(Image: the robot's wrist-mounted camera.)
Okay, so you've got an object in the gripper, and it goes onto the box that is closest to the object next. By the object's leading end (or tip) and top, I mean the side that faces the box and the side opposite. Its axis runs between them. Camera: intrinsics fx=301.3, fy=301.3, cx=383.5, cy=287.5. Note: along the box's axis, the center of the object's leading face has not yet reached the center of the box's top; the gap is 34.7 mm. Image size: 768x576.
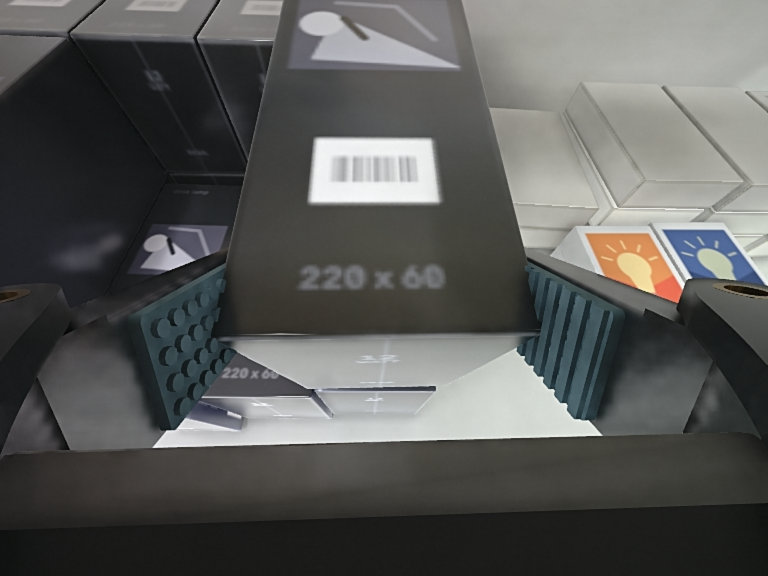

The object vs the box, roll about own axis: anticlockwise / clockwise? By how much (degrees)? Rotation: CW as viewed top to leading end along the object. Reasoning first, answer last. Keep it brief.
Across its leading end, its midline runs from (317, 236) to (431, 236)
Matched to the box, that would run from (318, 235) to (431, 237)
So it's rolled about 1° anticlockwise
=> anticlockwise, 1°

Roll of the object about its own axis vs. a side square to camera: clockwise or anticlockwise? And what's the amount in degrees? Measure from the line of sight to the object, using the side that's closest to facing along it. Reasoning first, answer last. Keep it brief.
Across its leading end, its midline runs from (317, 236) to (431, 236)
Square to the camera, that would run from (318, 236) to (431, 236)
So it's rolled about 1° anticlockwise
=> anticlockwise, 1°

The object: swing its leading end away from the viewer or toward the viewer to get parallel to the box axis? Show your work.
Leading end at (375, 236)
50 mm back along its center line: (375, 179)
If it were straight, that would be at (375, 171)
The difference has a component of 6.7 px toward the viewer
At about 1.37 px/mm, that's 6.7 / 1.37 = 4.9 mm
Its top leans asin(4.9 / 50) = 6° that way, so its leading end points away from the viewer
=> toward

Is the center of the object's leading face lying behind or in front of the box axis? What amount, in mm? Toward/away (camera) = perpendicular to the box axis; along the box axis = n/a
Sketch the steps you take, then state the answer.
Leading end at (375, 236), box at (376, 262)
Gap along the axis ≈ 34.7 mm
Pushed straight on, it lands at (374, 266)
Its miss has a component of 3.6 px toward the viewer
Scale that way ≈ 1.11 px/mm
Offset = 3.6 / 1.11 = 3.2 mm
=> in front, 3.2 mm

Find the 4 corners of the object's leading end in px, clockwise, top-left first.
(325, 134), (421, 135), (447, 385), (306, 389)

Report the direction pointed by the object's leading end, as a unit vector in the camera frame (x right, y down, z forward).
[-0.03, 0.41, 0.91]

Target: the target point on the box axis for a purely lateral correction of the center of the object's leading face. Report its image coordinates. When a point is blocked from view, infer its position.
(377, 232)
